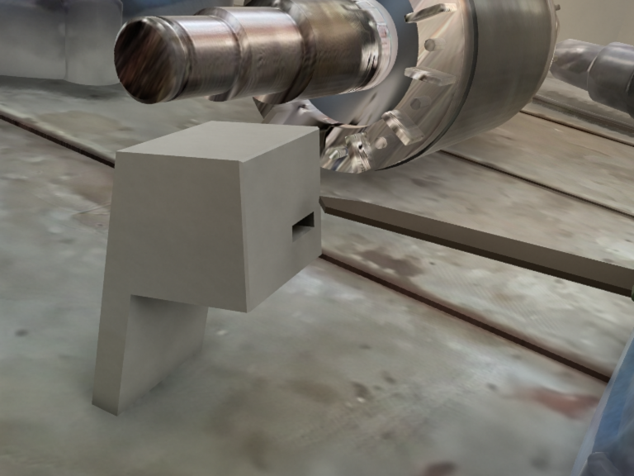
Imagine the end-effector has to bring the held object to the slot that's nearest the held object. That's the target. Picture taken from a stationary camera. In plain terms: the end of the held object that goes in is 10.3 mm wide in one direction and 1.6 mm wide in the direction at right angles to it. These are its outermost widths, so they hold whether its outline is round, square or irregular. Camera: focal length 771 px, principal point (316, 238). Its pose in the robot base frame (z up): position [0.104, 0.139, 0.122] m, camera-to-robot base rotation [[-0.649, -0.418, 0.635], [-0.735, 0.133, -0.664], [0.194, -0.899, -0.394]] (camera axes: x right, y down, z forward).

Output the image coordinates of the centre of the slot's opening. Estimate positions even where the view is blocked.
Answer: (303, 226)
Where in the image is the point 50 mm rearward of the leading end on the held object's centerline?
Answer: (532, 256)
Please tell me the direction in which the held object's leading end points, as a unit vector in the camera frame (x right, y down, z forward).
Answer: [-0.91, -0.26, 0.31]
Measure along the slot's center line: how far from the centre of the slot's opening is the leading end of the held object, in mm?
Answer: 4.2 mm
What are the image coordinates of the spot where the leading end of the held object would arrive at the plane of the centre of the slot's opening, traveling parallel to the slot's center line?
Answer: (301, 198)
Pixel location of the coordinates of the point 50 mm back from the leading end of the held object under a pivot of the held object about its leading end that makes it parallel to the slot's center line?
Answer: (538, 220)
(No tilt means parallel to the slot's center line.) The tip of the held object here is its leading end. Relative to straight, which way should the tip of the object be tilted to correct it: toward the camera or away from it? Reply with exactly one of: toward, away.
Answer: away
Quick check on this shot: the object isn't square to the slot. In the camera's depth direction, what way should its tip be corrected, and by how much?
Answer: Away from the camera, 3.6°
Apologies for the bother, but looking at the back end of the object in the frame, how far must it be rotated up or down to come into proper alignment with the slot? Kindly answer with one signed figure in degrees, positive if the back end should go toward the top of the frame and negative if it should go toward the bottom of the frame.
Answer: +8.8°
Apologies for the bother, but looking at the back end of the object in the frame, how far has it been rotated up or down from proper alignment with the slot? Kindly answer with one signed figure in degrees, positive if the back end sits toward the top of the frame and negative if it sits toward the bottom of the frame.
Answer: -8.8°
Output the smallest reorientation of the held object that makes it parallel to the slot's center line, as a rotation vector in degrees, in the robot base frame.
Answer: [-4, 9, -1]
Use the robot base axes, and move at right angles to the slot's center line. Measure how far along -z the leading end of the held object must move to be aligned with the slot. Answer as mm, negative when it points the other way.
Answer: 7.0
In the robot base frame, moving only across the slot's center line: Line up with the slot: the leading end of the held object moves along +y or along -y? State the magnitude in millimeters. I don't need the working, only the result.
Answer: -y, 1.4 mm
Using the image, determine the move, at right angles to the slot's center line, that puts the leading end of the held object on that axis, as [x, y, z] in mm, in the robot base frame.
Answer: [-1.2, -1.4, -7.0]
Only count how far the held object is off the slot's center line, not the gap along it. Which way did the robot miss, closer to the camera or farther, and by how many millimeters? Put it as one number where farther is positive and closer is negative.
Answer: -3.0 mm
